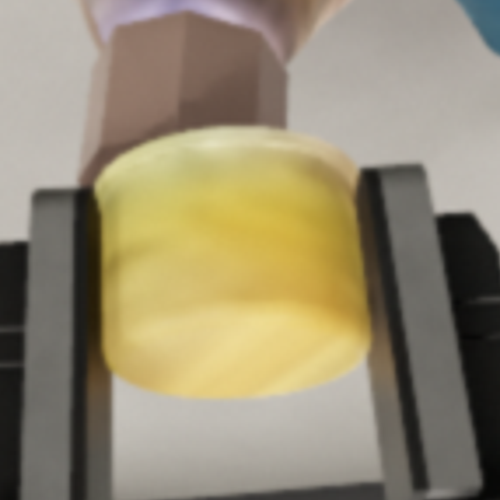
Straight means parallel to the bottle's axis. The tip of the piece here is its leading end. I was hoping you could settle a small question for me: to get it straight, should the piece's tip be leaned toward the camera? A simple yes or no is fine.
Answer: No
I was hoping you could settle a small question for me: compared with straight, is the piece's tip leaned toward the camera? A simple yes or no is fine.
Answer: Yes
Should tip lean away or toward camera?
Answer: away
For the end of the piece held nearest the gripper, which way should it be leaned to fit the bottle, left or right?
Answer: left
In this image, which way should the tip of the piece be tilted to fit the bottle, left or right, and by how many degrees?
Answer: Right, 7 degrees
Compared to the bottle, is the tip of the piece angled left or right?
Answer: Left.
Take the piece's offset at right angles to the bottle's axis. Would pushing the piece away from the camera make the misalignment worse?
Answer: No
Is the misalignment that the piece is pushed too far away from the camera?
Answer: No
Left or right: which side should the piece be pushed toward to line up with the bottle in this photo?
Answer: left
